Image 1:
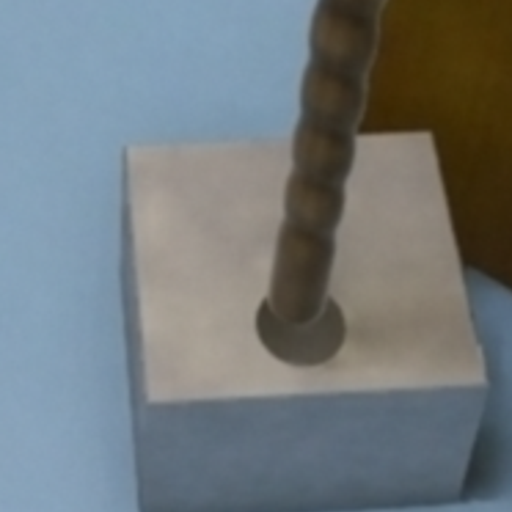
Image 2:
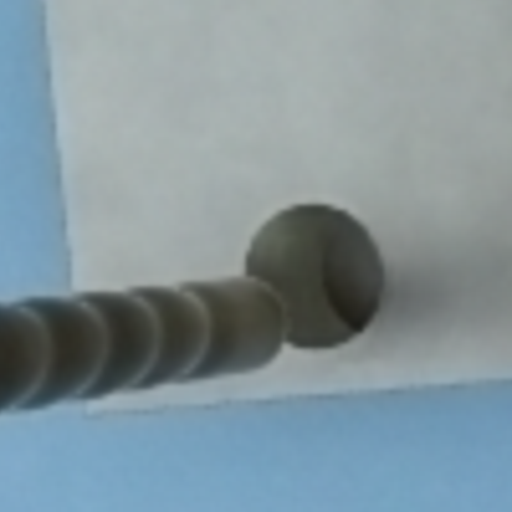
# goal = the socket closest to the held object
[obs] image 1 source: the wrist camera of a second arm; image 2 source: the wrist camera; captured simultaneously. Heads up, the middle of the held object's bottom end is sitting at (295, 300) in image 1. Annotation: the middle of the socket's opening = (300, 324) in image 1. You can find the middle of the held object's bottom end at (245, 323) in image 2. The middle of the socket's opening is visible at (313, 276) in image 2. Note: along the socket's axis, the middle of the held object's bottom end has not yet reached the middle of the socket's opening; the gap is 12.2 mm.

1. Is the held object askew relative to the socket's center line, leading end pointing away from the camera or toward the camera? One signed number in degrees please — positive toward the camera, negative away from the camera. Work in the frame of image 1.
0

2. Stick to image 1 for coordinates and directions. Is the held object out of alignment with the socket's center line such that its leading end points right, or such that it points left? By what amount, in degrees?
1 degree left

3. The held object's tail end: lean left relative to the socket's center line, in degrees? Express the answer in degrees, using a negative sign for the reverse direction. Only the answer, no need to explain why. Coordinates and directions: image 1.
-1

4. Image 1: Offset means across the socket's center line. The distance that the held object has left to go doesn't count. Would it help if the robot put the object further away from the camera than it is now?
Yes

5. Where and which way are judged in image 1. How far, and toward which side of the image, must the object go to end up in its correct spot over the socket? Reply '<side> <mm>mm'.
right 1.1mm

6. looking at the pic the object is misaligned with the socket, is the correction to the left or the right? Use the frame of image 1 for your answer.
to the right
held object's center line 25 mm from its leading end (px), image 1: (314, 195)
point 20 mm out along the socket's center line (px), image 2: (232, 282)
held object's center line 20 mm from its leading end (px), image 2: (161, 335)
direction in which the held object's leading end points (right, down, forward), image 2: [0.44, 0.04, 0.90]
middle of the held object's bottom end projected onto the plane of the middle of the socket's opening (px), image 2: (294, 319)
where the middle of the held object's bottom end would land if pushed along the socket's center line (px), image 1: (289, 348)

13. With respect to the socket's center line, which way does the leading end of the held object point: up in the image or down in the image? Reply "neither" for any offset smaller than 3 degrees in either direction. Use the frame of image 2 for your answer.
neither

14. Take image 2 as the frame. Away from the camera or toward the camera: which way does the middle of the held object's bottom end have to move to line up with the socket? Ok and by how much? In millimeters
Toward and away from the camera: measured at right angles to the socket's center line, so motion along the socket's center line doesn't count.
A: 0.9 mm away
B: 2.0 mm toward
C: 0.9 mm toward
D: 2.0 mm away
B

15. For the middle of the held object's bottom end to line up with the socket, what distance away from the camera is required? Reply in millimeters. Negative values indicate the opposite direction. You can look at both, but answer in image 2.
-2.0
